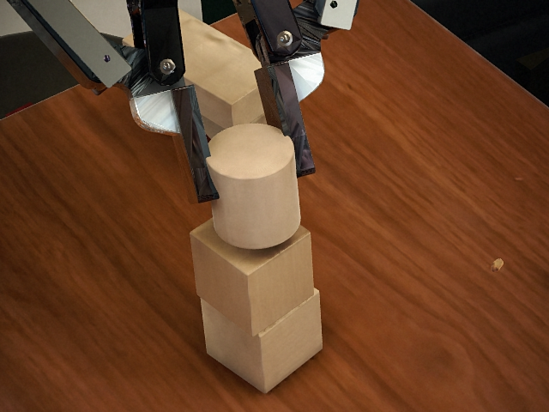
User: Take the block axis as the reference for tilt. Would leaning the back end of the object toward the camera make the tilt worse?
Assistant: No

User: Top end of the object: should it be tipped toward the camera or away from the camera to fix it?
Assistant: toward

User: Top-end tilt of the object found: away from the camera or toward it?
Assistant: The top end is tilted 3° away from the camera.

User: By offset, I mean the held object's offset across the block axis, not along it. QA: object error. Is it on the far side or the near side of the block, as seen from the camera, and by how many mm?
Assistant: Near side, 2 mm

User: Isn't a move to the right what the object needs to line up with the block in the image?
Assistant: No

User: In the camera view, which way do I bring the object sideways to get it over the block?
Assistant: To the left

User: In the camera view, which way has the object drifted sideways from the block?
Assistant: To the right
